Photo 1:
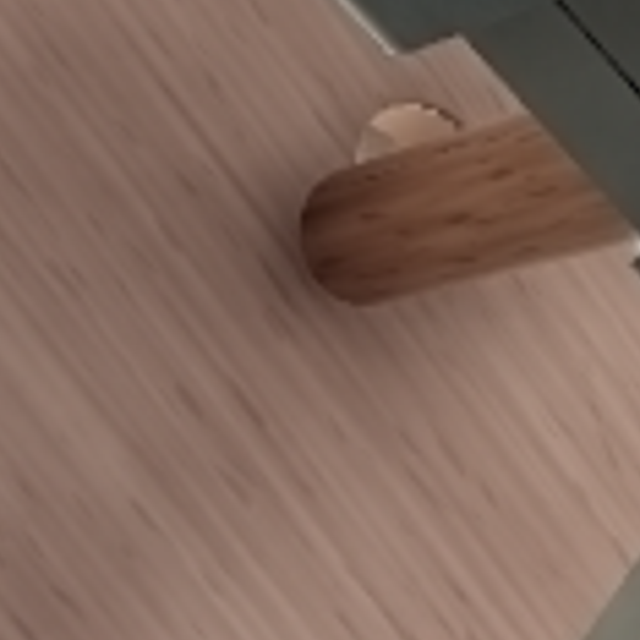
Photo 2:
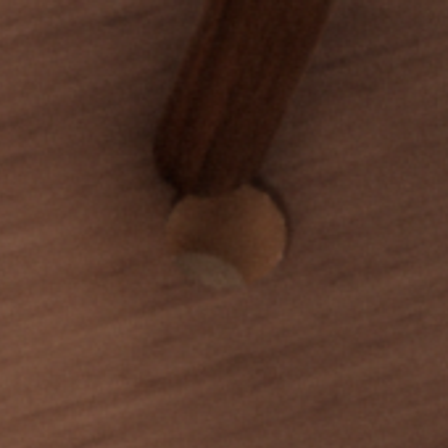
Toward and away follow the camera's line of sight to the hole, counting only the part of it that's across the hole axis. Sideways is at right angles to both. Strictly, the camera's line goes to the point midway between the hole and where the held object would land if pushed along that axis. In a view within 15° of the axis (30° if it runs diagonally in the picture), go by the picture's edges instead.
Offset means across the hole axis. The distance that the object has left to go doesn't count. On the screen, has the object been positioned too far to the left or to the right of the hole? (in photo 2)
It has been positioned too far to the left.

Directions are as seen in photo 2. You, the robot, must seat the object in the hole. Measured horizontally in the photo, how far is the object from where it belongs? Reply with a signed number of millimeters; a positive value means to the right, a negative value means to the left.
-5.4 mm

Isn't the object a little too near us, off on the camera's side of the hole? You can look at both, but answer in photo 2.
No

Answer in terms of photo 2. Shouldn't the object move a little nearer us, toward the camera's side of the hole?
Yes

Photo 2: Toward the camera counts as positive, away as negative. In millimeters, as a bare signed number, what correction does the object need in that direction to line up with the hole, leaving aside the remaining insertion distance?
7.1
